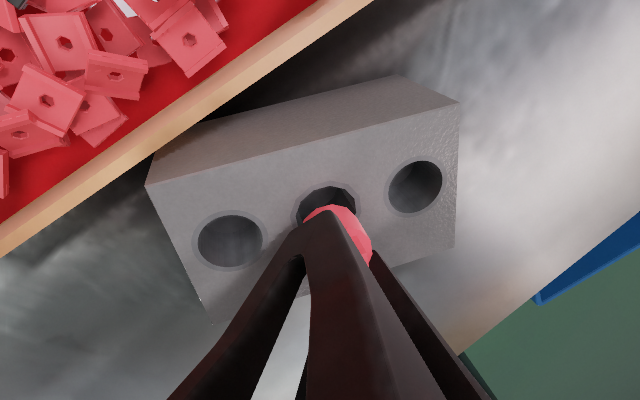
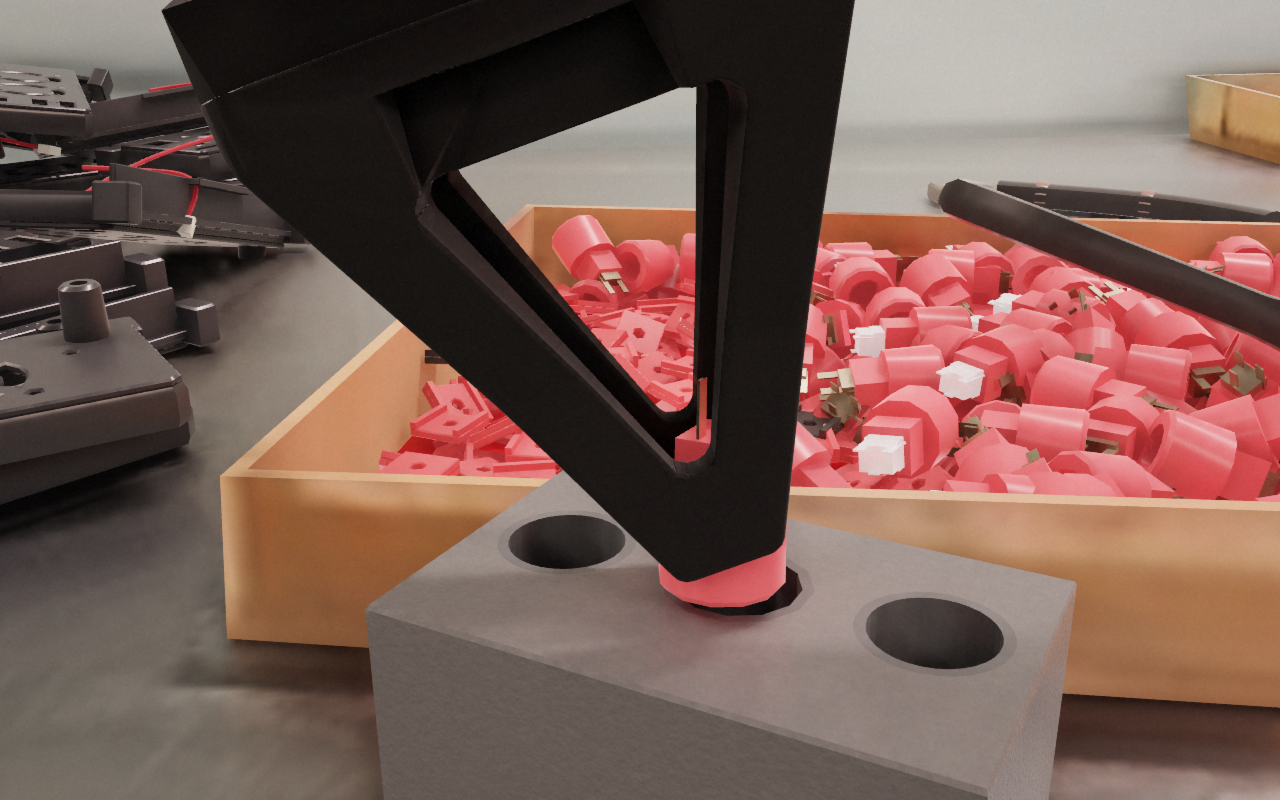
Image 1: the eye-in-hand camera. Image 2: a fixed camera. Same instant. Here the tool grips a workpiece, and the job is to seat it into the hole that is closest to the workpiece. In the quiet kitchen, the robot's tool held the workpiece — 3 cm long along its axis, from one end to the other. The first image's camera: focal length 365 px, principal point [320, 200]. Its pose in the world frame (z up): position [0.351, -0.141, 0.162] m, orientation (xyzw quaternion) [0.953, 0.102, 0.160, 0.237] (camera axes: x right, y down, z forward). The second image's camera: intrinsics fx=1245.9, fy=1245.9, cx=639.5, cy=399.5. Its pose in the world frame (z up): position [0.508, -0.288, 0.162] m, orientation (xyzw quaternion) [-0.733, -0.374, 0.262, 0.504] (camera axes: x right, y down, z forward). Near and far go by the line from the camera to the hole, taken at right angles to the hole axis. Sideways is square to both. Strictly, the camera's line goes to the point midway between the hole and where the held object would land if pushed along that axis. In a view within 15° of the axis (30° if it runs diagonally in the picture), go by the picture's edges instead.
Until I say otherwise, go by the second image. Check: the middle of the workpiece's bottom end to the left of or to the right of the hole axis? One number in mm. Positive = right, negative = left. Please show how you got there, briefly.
Leading end at [721, 582], hole at [737, 582]
Gap along the axis ≈ 2.0 mm
Pushed straight in, it lands at [721, 595]
Its miss has a component of 16.2 px left
Scale that way ≈ 7.2 px/mm
Offset = 16.2 / 7.2 = 2.2 mm
Final answer: -2.2
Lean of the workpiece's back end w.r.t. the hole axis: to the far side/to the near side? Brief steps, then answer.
If it were straight, the workpiece would be seen about 61° from end-on
It's seen about 66° from end-on
Its back end leans 66 - 61 = 5° to the far side, so its leading end points to the near side
Final answer: far side
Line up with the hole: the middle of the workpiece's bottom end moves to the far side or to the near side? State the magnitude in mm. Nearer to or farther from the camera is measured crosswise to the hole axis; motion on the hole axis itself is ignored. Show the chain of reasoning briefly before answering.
The second image: leading end at [721, 582], hole at [737, 582]
The first image: leading end at [328, 229], hole at [326, 214]
Let g be the gap along the axis, d the offset away from the second image's camera, and s the offset to the right in the second image
s ≈ -2.3 mm
In the second image it looks 0.0 mm out along the axis: 0.87 g + 0.49 d = 0.0
In the first image it looks 4.3 mm out along the axis: 0.58 g - 0.8 d - 0.14 s = 4.3
Solving: g = 2.0 mm, d = -3.5 mm
Final answer: far side, 3.5 mm
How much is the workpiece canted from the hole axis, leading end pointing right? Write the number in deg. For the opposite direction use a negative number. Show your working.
Leading end at [721, 582]
10 mm back along its center line: [722, 514]
If it were straight, that would be at [722, 517]
The difference has a component of 0.2 px right
At about 7.43 px/mm, that's 0.2 / 7.43 = 0.0 mm
Its back end leans asin(0.0 / 10) = 0° that way
Final answer: 0
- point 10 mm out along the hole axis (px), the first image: [336, 233]
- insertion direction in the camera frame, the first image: [-0.26, -0.48, 0.84]
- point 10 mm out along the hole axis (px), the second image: [739, 518]
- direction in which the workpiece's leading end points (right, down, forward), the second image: [0.00, 0.96, 0.28]
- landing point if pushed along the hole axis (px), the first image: [326, 226]
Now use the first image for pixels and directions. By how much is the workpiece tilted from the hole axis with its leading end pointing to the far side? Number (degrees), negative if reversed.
5
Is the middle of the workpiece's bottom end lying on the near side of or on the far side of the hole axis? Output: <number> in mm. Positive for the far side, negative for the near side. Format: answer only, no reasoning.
3.9
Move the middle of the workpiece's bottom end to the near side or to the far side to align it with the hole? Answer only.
near side
